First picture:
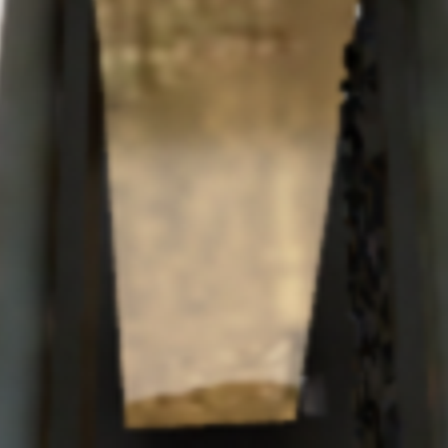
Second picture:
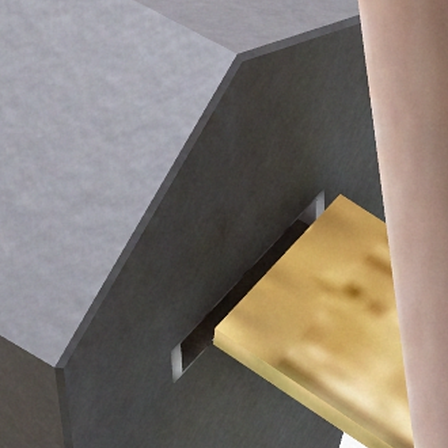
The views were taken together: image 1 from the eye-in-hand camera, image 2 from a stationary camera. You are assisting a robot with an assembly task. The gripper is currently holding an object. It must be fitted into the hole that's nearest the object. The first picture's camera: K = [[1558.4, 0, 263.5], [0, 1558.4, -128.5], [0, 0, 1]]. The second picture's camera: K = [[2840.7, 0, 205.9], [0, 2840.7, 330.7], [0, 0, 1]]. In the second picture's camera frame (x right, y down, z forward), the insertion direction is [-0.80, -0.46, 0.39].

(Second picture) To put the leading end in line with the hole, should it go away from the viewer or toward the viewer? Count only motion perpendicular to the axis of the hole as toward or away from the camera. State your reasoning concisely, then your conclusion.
The second picture: leading end at [277, 268], hole at [249, 284]
The first picture: leading end at [210, 412], hole at [223, 397]
Let g be the gap along the axis, d the offset away from the second picture's camera, and s the offset downward in the second picture
s ≈ -2.9 mm
In the second picture it looks 1.7 mm out along the axis: 0.92 g + 0.39 d = 1.7
In the first picture it looks -2.0 mm out along the axis: 0.25 g + 0.75 d + 0.62 s = -2.0
Solving: g = 2.3 mm, d = -1.0 mm
Answer: away

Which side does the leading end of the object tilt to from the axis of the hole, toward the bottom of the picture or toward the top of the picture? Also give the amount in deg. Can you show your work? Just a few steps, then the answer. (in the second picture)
Leading end at [277, 268]
10 mm back along its center line: [354, 318]
If it were straight, that would be at [355, 311]
The difference has a component of 7.1 px toward the bottom of the picture
At about 9.67 px/mm, that's 7.1 / 9.67 = 0.7 mm
Its rear end leans asin(0.7 / 10) = 4° that way, so its leading end points toward the top of the picture
Answer: up, 4°

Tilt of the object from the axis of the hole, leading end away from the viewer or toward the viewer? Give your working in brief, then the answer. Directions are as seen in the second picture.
If it were straight, the object would be seen about 68° from end-on
It's seen about 74° from end-on
Its rear end leans 74 - 68 = 6° away from the viewer, so its leading end points toward the viewer
Answer: toward
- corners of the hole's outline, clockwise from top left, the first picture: [134, 382], [312, 376], [314, 413], [134, 420]
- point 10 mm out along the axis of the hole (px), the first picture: [225, 377]
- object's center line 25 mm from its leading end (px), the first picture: [213, 333]
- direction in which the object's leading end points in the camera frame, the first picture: [-0.04, 0.64, 0.76]
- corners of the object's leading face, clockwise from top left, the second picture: [340, 194], [337, 210], [213, 344], [215, 328]
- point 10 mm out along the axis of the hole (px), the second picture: [327, 327]
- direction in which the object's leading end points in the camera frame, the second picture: [-0.79, -0.53, 0.29]
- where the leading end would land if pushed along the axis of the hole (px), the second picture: [260, 258]
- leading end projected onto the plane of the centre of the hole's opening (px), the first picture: [209, 417]
